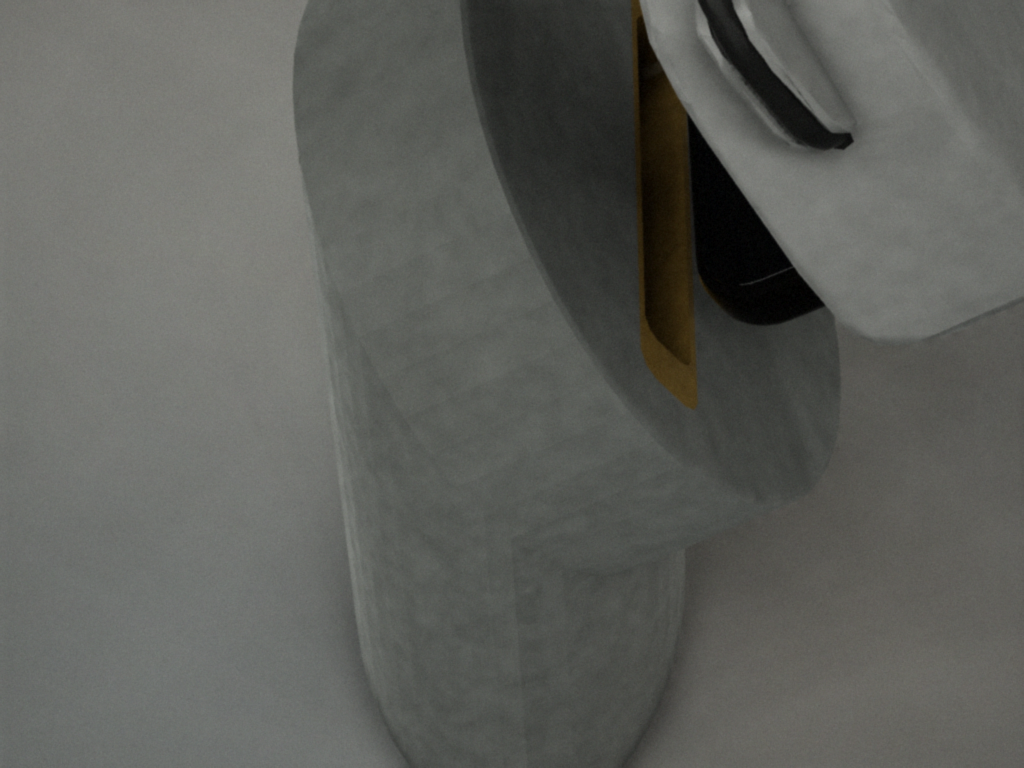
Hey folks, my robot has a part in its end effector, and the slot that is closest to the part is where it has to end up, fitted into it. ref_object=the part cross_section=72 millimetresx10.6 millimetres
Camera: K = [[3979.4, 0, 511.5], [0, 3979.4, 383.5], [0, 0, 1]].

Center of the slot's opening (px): (663, 184)
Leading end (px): (699, 177)
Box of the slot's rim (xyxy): [636, 7, 691, 372]
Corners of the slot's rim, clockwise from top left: (636, 7), (679, 52), (691, 372), (645, 328)
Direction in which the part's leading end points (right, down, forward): [-0.85, 0.35, 0.40]
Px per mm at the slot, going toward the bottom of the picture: 5.8
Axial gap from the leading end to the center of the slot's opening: 6.4 mm
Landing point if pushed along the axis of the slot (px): (668, 191)
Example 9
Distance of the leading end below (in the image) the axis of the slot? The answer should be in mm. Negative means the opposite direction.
+1.4
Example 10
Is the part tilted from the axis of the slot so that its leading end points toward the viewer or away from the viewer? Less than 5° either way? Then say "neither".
neither
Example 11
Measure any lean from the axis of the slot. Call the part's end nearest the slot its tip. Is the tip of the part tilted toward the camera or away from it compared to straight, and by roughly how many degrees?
Toward the camera, 2.5°
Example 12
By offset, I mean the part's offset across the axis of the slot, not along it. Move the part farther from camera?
No
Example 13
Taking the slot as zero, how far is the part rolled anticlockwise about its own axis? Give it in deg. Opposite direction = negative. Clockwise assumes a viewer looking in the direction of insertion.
+1.2
